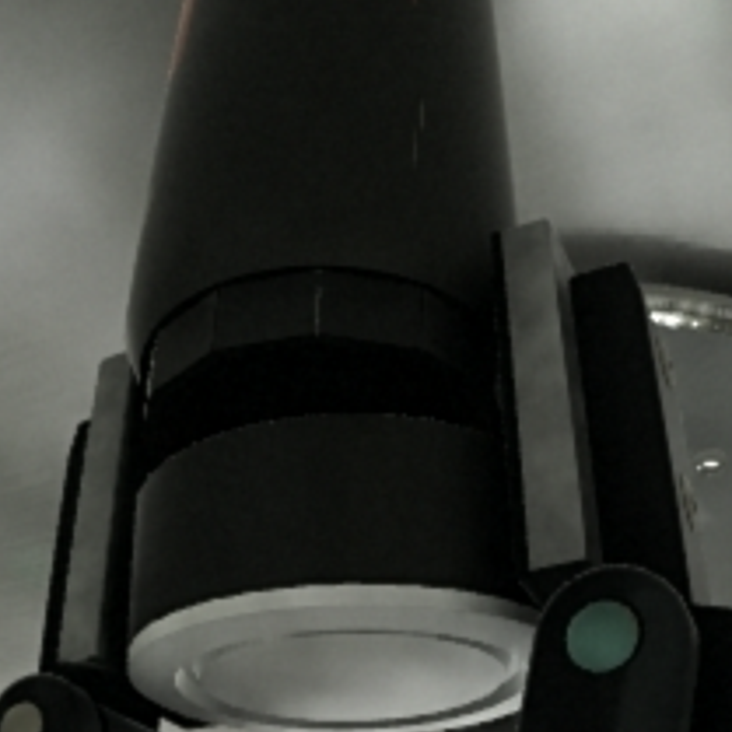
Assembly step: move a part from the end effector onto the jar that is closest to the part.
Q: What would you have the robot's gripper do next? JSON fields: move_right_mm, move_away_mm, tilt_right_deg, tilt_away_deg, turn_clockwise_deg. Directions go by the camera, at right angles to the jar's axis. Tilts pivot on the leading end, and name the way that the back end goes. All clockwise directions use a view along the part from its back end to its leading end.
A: {"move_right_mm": -2.6, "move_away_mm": -5.0, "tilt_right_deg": -1, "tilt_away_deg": -3, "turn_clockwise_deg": 0}
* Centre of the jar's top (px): [324, 445]
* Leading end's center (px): [349, 518]
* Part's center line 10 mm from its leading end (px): [351, 615]
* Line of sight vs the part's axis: 65°
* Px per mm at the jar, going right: 10.4
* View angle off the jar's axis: 59°
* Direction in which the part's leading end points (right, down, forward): [-0.04, -0.88, 0.48]
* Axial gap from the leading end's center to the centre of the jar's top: 5.3 mm
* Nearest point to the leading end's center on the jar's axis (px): [323, 493]
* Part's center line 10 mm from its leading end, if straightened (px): [349, 613]
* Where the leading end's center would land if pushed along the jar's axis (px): [349, 471]
